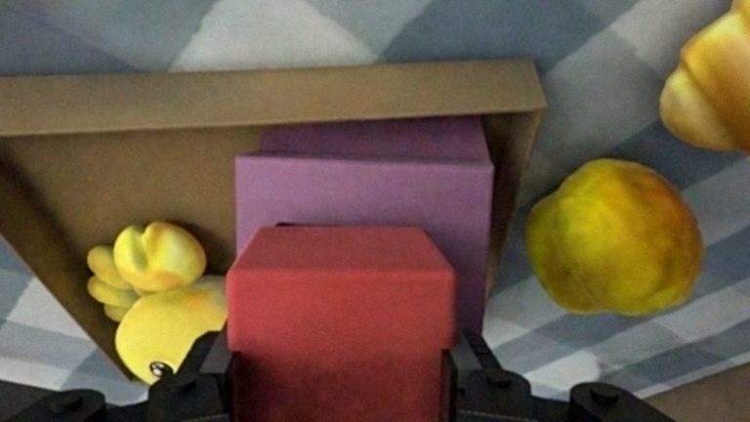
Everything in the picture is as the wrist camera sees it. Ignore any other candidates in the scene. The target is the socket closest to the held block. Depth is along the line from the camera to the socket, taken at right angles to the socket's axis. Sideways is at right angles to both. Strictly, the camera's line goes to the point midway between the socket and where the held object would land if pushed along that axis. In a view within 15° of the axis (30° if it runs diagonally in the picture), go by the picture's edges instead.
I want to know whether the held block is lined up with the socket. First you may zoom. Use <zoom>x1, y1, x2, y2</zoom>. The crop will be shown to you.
<zoom>160, 112, 470, 422</zoom>
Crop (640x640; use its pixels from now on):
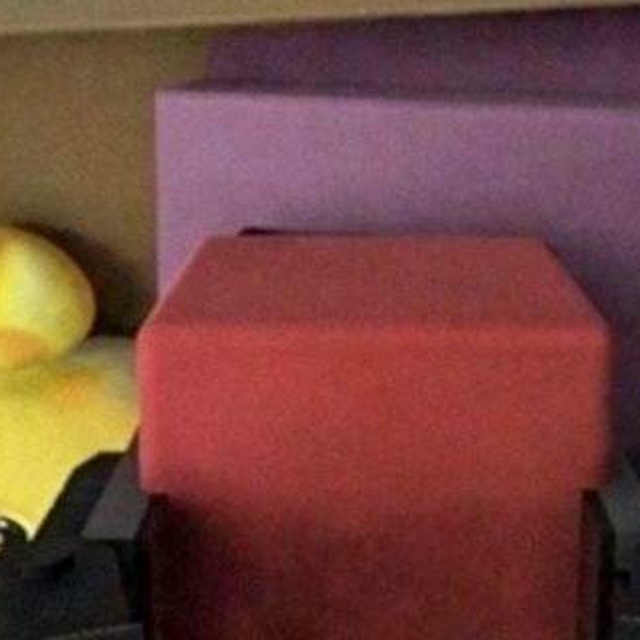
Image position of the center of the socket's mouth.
(390,392)
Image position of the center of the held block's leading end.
(371,402)
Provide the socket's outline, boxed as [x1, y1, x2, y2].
[235, 225, 557, 556]
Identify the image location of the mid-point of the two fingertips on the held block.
(374,499)
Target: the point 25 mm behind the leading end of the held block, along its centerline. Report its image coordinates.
(373,468)
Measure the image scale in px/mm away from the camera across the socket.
5.8
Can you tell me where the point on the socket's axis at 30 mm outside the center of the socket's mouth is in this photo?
(351,466)
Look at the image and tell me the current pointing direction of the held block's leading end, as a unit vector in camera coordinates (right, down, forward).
[-0.07, -0.18, 0.98]
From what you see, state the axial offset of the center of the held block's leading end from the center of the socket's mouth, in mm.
15.6
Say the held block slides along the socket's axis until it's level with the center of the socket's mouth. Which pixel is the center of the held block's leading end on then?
(390,368)
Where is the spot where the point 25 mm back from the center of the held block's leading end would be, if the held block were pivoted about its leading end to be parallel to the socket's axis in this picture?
(333,470)
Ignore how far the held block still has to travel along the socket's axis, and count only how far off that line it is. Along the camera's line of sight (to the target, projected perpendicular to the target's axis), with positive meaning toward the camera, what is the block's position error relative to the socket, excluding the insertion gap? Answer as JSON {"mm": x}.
{"mm": 3.6}
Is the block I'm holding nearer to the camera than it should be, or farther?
It's nearer than it should be.
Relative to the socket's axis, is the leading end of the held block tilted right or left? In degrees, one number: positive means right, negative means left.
-9.9
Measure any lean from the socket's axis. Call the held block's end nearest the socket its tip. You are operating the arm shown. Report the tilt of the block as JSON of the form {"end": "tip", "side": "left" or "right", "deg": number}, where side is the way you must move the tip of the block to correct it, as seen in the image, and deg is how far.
{"end": "tip", "side": "right", "deg": 9.9}
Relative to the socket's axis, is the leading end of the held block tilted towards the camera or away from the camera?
Away
